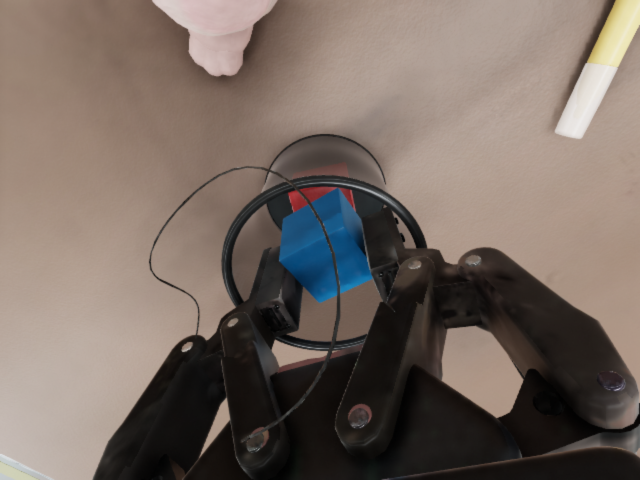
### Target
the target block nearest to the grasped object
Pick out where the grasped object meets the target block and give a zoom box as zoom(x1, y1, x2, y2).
zoom(260, 160, 390, 290)
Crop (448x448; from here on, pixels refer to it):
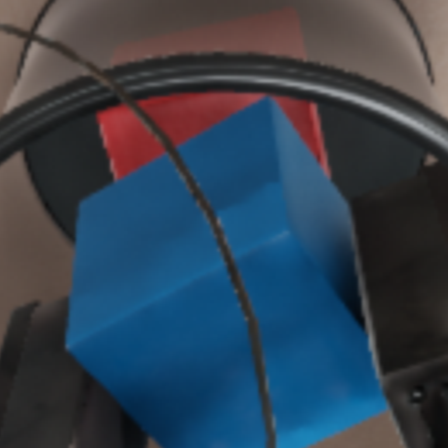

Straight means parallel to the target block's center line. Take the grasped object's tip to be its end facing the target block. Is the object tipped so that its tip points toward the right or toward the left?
Its tip points toward the left.

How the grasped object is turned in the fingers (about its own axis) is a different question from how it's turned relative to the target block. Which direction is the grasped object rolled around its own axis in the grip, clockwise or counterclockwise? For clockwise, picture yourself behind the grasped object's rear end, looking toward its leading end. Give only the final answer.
counterclockwise

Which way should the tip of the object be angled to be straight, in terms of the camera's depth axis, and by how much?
Away from the camera, 8°

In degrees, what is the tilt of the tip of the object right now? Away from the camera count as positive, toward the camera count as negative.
-8°

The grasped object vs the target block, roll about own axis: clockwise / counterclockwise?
counterclockwise

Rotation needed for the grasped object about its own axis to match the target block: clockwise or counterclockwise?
clockwise

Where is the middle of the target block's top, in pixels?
(222, 187)

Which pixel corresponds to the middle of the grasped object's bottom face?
(231, 225)

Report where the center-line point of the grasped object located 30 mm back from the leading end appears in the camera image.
(241, 351)

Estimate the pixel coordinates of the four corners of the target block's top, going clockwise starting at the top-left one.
(93, 113), (305, 68), (343, 257), (147, 294)

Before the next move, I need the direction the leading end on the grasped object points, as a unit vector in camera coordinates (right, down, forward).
[-0.03, -0.61, 0.79]

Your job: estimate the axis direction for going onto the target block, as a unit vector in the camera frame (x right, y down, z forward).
[0.02, -0.49, 0.87]

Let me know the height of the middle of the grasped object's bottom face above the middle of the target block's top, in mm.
15 mm

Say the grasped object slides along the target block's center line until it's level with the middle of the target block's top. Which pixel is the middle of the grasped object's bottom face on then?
(231, 185)

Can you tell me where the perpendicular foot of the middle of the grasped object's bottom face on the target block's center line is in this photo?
(221, 228)

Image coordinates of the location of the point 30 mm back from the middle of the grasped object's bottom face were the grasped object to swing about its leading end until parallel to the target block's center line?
(230, 326)
